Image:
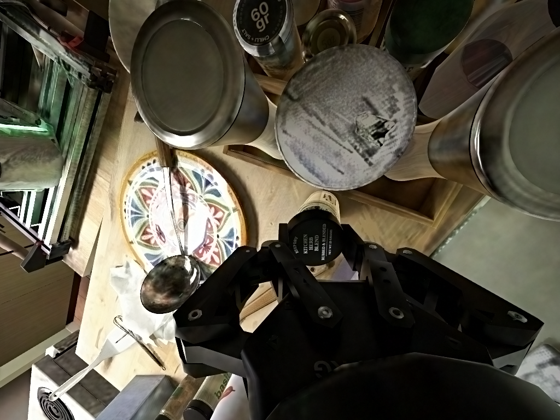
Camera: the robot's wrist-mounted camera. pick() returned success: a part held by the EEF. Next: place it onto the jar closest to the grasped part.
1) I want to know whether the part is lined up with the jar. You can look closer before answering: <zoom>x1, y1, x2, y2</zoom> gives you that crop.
<zoom>240, 190, 350, 300</zoom>
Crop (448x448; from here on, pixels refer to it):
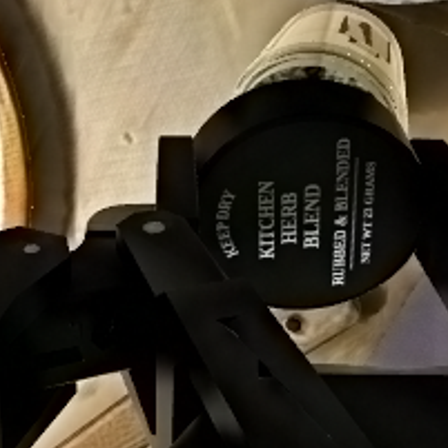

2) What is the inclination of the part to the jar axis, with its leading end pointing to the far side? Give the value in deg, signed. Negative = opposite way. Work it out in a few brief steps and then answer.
Leading end at (296, 179)
10 mm back along its center line: (303, 207)
If it were straight, that would be at (290, 195)
The difference has a component of 8.1 px to the far side
At about 4.6 px/mm, that's 8.1 / 4.6 = 1.8 mm
Its tail end leans asin(1.8 / 10) = 10° that way, so its leading end points to the near side
Answer: -10

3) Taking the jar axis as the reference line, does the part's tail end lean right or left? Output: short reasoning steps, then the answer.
Leading end at (296, 179)
10 mm back along its center line: (303, 207)
If it were straight, that would be at (290, 195)
The difference has a component of 16.0 px right
At about 5.06 px/mm, that's 16.0 / 5.06 = 3.2 mm
Its tail end leans asin(3.2 / 10) = 19° that way, so its leading end points left
Answer: right

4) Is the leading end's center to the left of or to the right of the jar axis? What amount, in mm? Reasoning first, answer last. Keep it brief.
Leading end at (296, 179), jar at (308, 145)
Gap along the axis ≈ 25.8 mm
Pushed straight on, it lands at (307, 144)
Its miss has a component of 1.1 px left
Scale that way ≈ 4.18 px/mm
Offset = 1.1 / 4.18 = 0.3 mm
Answer: left, 0.3 mm
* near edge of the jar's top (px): (336, 61)
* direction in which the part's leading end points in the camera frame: [0.00, -0.46, 0.89]
